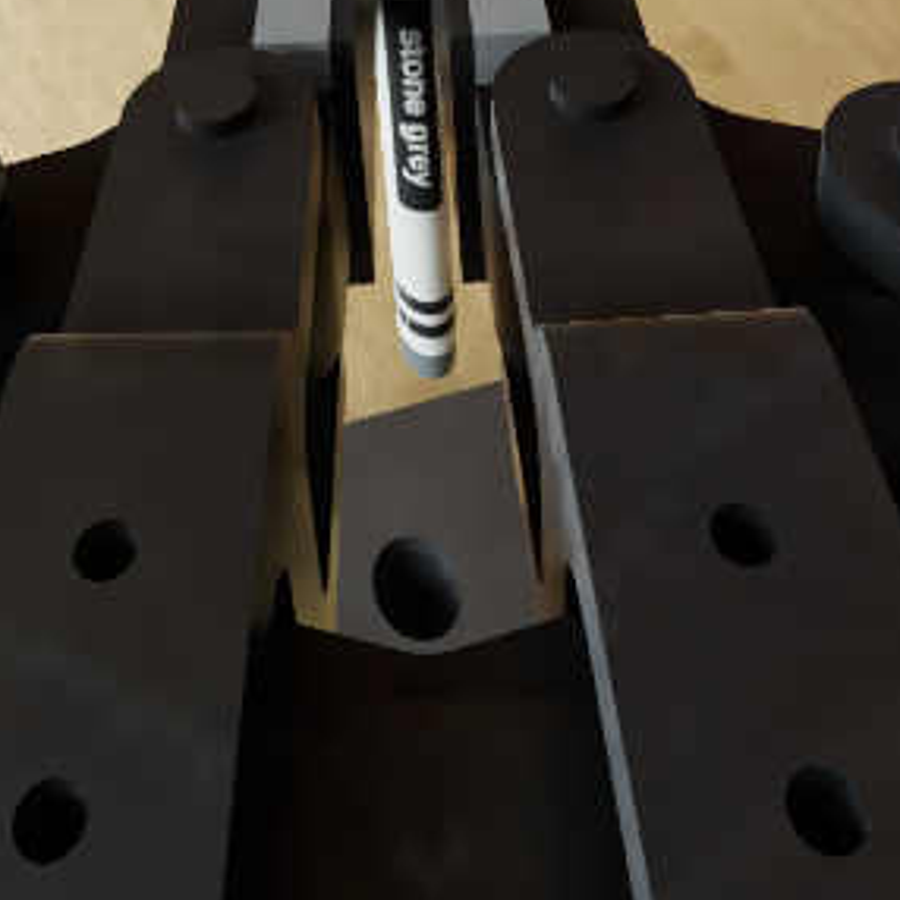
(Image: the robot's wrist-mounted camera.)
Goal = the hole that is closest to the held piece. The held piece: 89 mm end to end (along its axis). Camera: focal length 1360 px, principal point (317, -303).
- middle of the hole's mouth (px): (416, 586)
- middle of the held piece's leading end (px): (429, 353)
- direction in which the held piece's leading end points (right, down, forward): [0.09, 0.88, 0.47]
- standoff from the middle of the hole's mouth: 25 mm
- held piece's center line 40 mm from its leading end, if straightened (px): (407, 57)
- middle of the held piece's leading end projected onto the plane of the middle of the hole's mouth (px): (440, 509)
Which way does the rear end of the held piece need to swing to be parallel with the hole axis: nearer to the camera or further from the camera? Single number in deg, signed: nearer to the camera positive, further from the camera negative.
-6
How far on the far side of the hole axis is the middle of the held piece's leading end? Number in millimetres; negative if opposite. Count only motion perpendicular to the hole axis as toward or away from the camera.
9
